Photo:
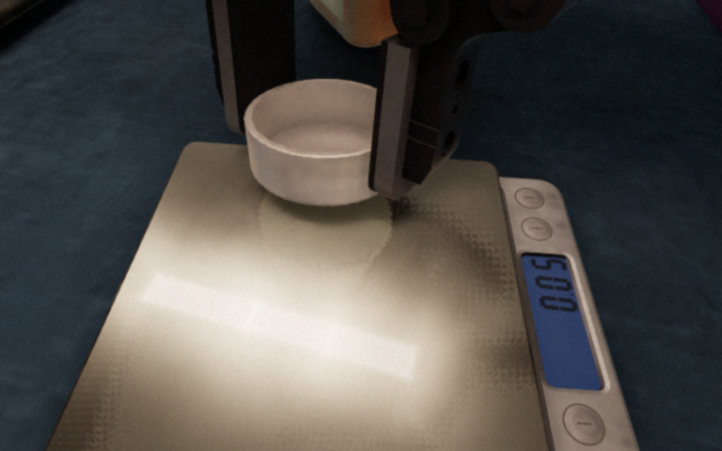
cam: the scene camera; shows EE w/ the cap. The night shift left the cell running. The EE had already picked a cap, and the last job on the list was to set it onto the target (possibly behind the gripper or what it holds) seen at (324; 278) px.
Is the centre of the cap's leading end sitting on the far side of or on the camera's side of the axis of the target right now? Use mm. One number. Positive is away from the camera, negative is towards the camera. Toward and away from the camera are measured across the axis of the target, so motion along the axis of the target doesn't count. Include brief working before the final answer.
Lower end at [325, 163], target at [324, 278]
Gap along the axis ≈ 9.4 mm
Pushed straight on, it lands at [326, 188]
Its miss has a component of 89.8 px away from the camera
Scale that way ≈ 2.8 px/mm
Offset = 89.8 / 2.8 = 32.1 mm
So: 32.1
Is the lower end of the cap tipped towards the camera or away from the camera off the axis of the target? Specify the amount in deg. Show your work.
If it were straight, the cap would be seen about 49° from end-on
It's seen about 56° from end-on
Its upper end leans 56 - 49 = 7° away from the camera, so its lower end points towards the camera
So: Towards, 7°
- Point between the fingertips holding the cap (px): [328, 133]
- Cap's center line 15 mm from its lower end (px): [324, 114]
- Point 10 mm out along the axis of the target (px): [323, 253]
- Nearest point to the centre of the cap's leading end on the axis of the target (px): [323, 255]
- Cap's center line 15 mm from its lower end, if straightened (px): [325, 118]
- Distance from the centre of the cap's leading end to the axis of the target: 32.1 mm
